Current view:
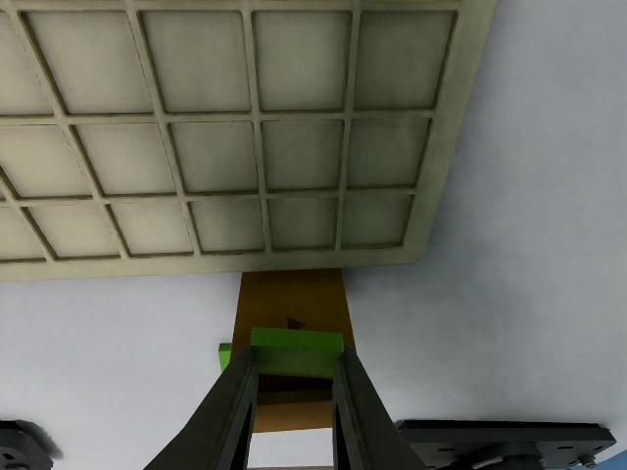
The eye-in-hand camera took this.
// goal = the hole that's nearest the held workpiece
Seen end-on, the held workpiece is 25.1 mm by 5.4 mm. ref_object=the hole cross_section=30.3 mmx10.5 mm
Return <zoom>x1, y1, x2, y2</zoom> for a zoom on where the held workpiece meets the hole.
<zoom>210, 240, 380, 410</zoom>
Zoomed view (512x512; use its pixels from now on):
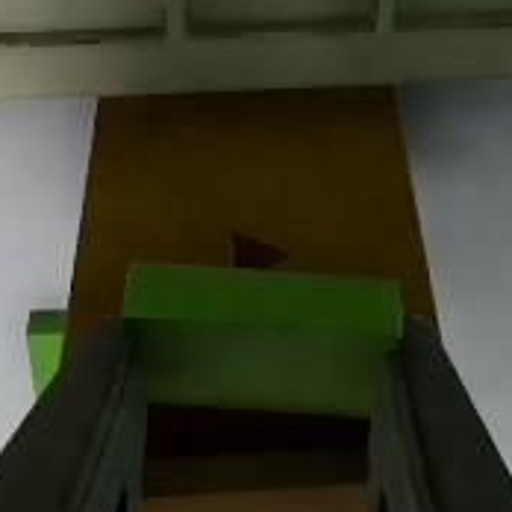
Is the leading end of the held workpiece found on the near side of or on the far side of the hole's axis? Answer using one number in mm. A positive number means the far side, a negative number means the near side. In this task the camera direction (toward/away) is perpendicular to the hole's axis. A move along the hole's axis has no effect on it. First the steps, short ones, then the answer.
Leading end at (259, 385), hole at (255, 405)
Gap along the axis ≈ 4.5 mm
Pushed straight in, it lands at (260, 406)
Its miss has a component of 1.6 px to the near side
Scale that way ≈ 8.43 px/mm
Offset = 1.6 / 8.43 = 0.2 mm
Answer: -0.2
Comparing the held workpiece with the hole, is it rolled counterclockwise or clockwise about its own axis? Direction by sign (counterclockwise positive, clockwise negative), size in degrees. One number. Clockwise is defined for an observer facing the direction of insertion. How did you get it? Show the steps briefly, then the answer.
Across its leading end, its midline runs from (145, 377) to (372, 393)
Matched to the hole, that would run from (144, 390) to (372, 380)
So it's rolled about 6° clockwise
Answer: -6
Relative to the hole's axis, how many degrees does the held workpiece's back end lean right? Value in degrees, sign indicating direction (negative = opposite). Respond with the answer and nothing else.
2
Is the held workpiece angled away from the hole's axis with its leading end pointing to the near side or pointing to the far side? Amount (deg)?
Far side, 13 degrees
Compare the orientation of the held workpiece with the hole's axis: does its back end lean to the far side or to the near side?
Near side
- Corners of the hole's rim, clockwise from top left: (124, 370), (382, 355), (394, 443), (116, 461)
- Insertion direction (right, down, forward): [0.00, 0.78, 0.62]
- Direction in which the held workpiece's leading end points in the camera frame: [-0.06, 0.63, 0.77]
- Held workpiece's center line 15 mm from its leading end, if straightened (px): (254, 306)
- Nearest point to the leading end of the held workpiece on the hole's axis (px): (253, 384)
